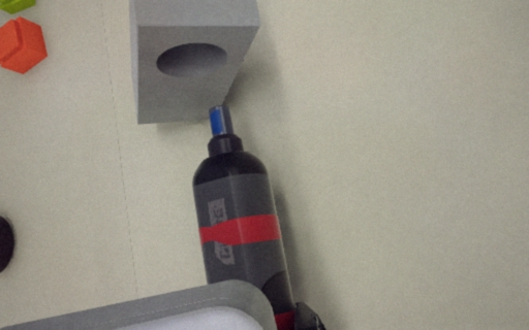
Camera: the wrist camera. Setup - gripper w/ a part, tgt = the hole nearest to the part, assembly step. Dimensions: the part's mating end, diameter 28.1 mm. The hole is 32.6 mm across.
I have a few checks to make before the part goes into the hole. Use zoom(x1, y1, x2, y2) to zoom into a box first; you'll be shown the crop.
zoom(50, 0, 370, 320)
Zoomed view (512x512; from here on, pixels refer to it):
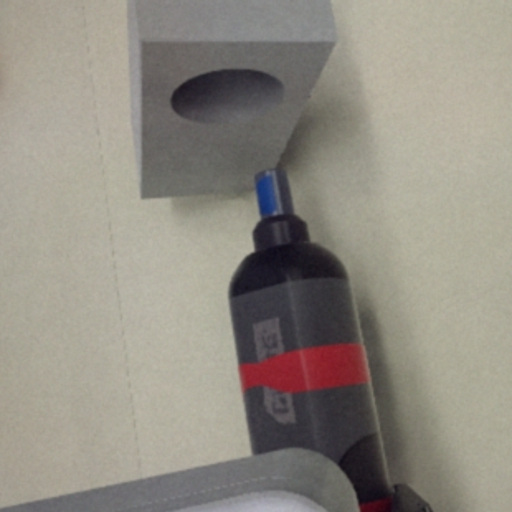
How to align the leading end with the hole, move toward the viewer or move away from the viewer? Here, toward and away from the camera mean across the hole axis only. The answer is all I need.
Toward
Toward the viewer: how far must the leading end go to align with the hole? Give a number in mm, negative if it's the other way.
10
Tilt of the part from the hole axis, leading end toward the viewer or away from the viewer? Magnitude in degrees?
0.6° away
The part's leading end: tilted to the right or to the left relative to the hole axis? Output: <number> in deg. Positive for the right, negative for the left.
-0.2
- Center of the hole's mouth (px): (228, 98)
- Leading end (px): (270, 175)
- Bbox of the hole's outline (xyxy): [170, 68, 285, 124]
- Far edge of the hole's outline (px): (234, 123)
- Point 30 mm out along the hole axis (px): (244, 197)
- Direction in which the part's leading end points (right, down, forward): [-0.18, -0.96, 0.21]
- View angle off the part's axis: 68.8°
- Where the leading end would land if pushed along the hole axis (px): (259, 110)
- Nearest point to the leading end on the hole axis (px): (239, 167)
